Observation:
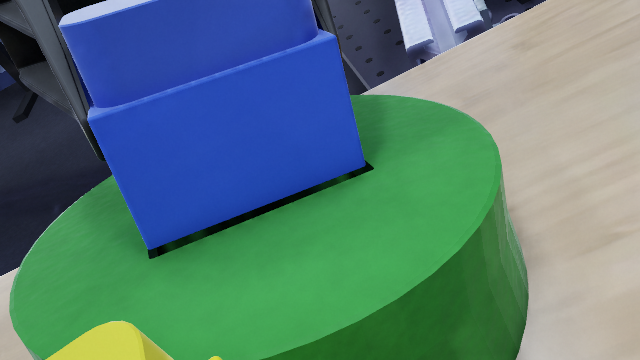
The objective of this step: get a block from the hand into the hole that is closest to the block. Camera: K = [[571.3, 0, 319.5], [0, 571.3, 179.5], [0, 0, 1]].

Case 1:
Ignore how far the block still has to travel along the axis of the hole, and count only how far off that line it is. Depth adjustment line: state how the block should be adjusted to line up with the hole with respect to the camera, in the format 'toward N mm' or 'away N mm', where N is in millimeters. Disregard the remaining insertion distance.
away 1.7 mm

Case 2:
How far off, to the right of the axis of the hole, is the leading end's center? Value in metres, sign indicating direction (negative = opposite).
-0.0006

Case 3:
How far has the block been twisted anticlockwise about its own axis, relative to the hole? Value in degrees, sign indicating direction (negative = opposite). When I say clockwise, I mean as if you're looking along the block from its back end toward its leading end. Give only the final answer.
0

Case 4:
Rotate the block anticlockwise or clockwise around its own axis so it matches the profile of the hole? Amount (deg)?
0°

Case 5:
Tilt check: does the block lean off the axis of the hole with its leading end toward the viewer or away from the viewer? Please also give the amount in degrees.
Away, 1°
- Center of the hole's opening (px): [252, 189]
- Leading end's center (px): [249, 184]
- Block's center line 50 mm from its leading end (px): [191, 17]
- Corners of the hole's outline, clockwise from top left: [141, 207], [333, 133], [375, 168], [148, 260]
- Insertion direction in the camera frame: [0.25, 0.86, 0.45]
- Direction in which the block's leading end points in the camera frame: [0.24, 0.85, 0.46]
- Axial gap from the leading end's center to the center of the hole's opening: 0.0026 m
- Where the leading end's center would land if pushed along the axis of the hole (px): [251, 192]
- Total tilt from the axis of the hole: 1°
